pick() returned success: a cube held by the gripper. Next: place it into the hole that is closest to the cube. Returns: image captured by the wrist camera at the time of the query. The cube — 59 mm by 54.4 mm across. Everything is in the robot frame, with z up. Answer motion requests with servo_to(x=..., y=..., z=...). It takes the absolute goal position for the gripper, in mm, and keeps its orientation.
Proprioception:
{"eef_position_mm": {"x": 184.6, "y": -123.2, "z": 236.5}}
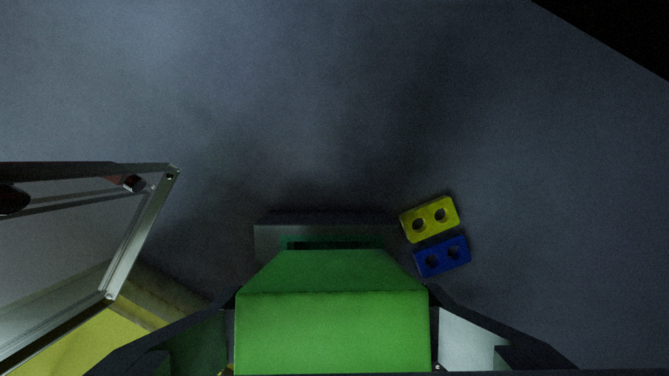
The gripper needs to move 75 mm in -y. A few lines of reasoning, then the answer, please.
Now at {"x": 184.6, "y": -123.2, "z": 236.5}
Move by {"x": 0.0, "y": -75.0, "z": 0.0}
x: 184.6 + 0.0 = 184.6
y: -123.2 - 75.0 = -198.2
z: 236.5 + 0.0 = 236.5
Answer: servo_to(x=184.6, y=-198.2, z=236.5)
